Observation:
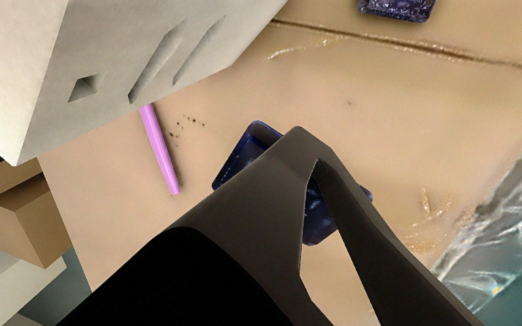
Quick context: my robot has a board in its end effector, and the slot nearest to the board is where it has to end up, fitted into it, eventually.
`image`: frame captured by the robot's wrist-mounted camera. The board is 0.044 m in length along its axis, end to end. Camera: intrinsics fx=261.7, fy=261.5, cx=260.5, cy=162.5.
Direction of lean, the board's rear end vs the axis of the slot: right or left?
right
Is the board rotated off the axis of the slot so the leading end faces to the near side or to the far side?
far side
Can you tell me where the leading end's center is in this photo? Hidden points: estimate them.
[229, 156]
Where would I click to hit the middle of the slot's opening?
[155, 66]
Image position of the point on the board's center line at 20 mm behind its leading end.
[281, 188]
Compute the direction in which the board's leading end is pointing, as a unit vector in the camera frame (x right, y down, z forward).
[-0.84, -0.53, -0.13]
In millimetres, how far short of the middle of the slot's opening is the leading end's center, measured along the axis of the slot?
34.1 mm
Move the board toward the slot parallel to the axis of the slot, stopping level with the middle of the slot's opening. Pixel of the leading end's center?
[148, 72]
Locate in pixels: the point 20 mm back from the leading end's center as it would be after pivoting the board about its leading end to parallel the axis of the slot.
[271, 199]
